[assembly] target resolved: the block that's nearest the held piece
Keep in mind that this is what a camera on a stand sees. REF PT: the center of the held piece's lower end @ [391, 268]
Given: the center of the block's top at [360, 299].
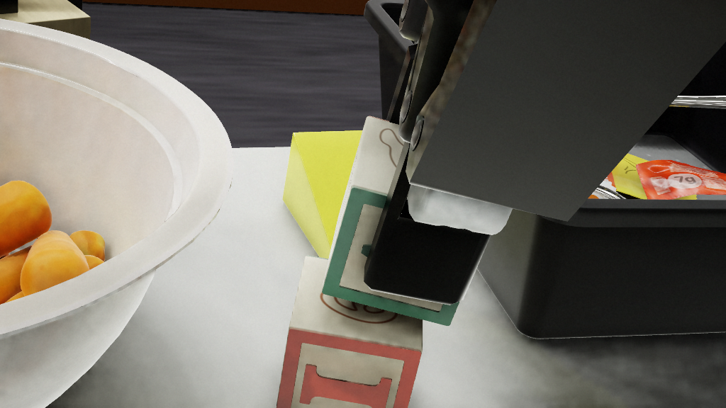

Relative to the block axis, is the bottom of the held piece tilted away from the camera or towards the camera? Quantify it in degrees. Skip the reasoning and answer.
5.8° away

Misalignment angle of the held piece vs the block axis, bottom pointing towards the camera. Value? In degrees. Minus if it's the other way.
-5.8

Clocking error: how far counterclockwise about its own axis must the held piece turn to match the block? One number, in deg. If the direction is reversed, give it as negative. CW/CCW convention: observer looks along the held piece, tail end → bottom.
1.3

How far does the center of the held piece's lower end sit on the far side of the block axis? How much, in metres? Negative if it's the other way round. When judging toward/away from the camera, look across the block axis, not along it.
0.006

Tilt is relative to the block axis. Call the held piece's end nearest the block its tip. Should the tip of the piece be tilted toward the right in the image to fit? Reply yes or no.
yes

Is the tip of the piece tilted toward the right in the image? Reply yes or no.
no

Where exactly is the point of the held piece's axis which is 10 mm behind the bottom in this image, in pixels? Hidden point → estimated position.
[402, 235]

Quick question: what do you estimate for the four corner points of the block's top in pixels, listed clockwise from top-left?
[305, 253], [424, 274], [423, 352], [287, 328]

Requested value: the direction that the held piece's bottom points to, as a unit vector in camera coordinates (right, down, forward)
[-0.24, 0.79, 0.56]

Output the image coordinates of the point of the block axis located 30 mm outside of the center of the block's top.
[383, 186]

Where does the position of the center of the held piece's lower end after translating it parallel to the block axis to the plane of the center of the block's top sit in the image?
[386, 289]
